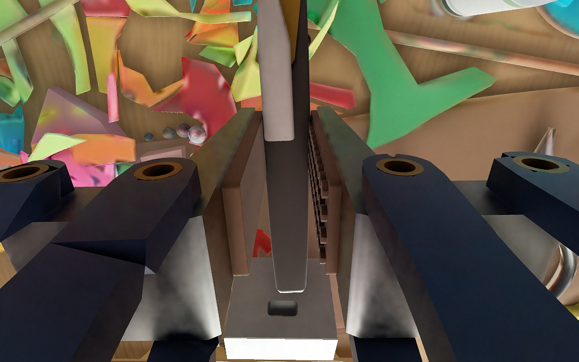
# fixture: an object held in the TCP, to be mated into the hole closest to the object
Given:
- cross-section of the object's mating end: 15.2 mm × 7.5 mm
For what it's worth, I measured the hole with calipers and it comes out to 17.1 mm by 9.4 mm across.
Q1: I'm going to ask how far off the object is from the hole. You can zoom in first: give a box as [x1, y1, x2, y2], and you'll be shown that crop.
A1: [210, 180, 390, 360]
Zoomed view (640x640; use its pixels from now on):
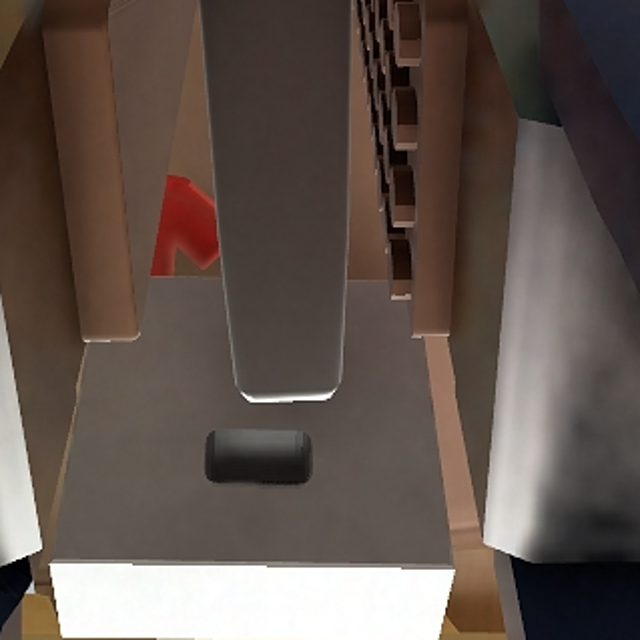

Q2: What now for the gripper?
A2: Tilt the object's tail end 2.9° right and 6.3° farther from the camera, pivoting on its leading end. Move the object 0.4 cm left and 0.4 cm farther from the camera. Then guide it straight in.
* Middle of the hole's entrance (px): [258, 456]
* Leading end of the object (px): [288, 381]
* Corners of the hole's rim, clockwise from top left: [206, 428], [311, 430], [313, 484], [203, 483]
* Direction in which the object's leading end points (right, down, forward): [0.02, 0.75, 0.66]
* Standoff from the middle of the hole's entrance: 2.5 cm
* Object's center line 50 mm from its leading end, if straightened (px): [304, 115]
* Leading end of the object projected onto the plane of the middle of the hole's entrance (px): [282, 479]
